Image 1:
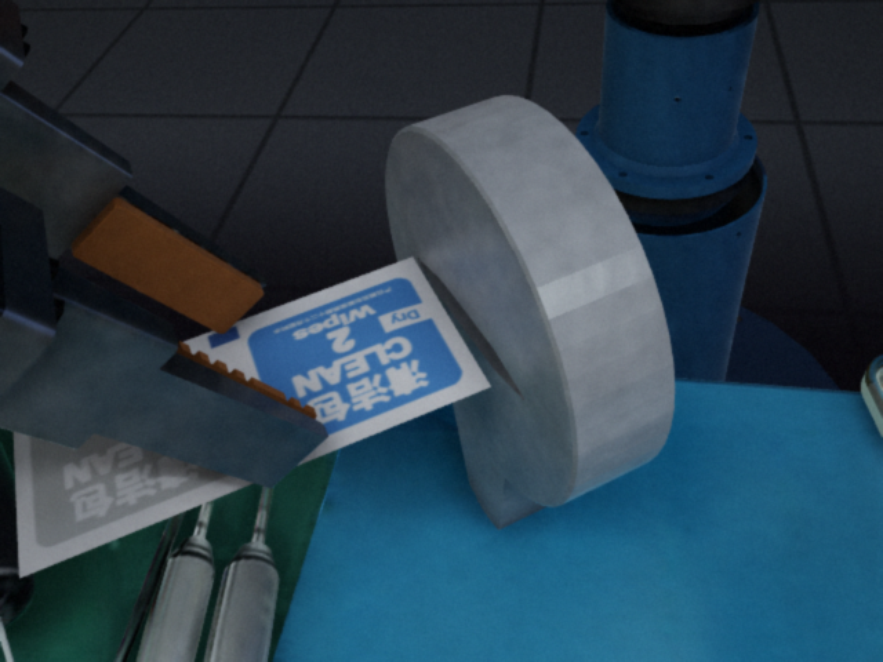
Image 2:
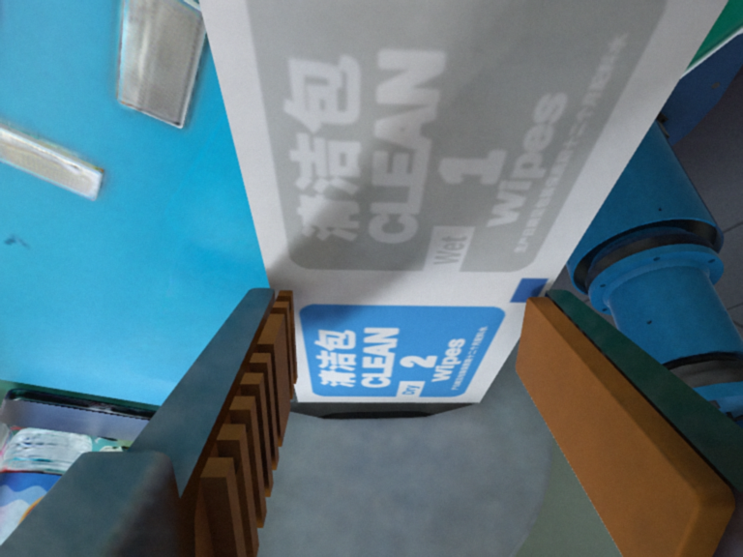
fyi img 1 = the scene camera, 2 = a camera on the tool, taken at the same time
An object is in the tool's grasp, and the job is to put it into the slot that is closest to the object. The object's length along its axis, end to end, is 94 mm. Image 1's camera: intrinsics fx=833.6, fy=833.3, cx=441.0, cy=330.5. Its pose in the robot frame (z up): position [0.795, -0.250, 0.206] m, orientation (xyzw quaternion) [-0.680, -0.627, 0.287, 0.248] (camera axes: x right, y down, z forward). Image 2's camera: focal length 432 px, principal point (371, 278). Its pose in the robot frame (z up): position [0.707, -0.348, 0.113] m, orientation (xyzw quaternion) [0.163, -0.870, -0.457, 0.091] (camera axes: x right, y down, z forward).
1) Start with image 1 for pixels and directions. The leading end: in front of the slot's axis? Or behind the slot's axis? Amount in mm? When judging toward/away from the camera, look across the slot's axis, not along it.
2.4 mm behind

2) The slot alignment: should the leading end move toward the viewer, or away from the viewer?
toward

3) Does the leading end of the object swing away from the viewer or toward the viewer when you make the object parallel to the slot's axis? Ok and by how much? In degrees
5° away

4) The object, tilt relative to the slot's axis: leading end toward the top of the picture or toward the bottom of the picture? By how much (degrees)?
1° down

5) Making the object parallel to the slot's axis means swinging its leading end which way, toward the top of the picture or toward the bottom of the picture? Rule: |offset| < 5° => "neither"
neither

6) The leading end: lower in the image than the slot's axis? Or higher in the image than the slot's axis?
higher
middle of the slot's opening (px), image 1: (466, 322)
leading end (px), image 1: (448, 316)
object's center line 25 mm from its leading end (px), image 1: (341, 357)
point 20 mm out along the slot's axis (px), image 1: (382, 357)
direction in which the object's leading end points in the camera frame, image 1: [0.92, -0.36, 0.17]
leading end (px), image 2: (389, 401)
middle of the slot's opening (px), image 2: (374, 405)
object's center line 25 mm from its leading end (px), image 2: (398, 354)
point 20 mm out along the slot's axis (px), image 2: (372, 374)
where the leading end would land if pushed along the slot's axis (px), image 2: (389, 405)
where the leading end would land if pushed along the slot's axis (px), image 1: (458, 312)
